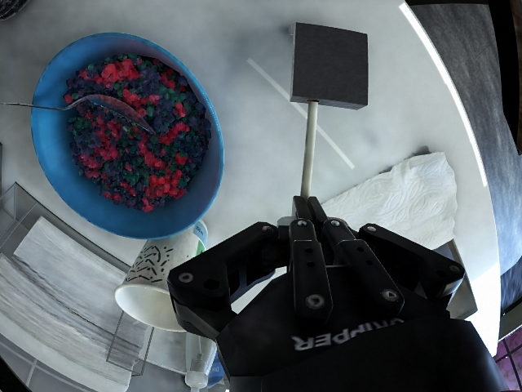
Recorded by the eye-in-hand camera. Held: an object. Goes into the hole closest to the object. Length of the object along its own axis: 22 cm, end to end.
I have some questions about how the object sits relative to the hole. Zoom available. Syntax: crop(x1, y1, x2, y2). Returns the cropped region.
crop(270, 60, 370, 160)
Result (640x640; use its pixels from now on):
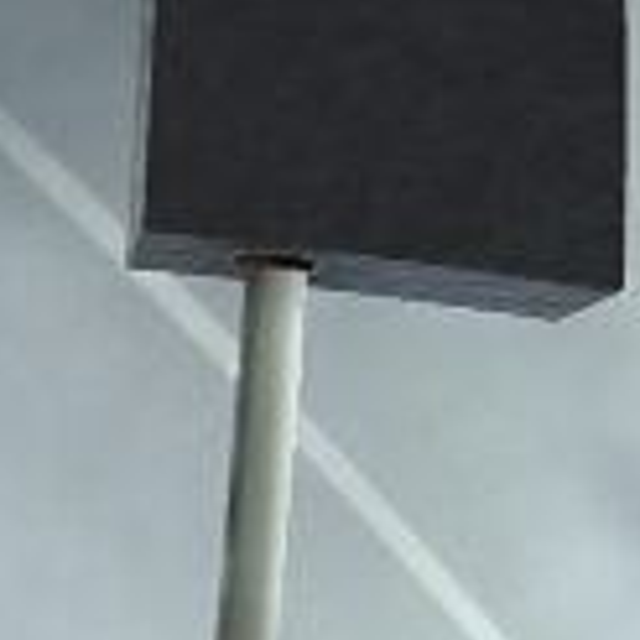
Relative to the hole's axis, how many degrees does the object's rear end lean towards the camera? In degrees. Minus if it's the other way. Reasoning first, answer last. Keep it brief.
If it were straight, the object would be seen about 77° from end-on
It's seen about 91° from end-on
Its rear end leans 91 - 77 = 14° farther from the camera, so its leading end points closer to the camera
So: -14
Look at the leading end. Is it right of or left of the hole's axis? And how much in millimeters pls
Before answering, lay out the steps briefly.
Leading end at (275, 265), hole at (274, 263)
Gap along the axis ≈ 0.6 mm
Pushed straight in, it lands at (276, 259)
Its miss has a component of 1.7 px right
Scale that way ≈ 10.66 px/mm
Offset = 1.7 / 10.66 = 0.2 mm
So: 0.2 mm right
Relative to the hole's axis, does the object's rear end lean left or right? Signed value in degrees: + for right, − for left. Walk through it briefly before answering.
Leading end at (275, 265)
20 mm back along its center line: (260, 473)
If it were straight, that would be at (263, 475)
The difference has a component of 3.1 px left
At about 10.63 px/mm, that's 3.1 / 10.63 = 0.3 mm
Its rear end leans asin(0.3 / 20) = 1° that way, so its leading end points right
So: -1
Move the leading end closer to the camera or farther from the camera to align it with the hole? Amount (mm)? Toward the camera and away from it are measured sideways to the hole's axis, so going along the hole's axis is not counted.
Can't tell exactly from this view: probably between 1.0 mm closer and 10.0 mm farther. A closer look or another angle would help.
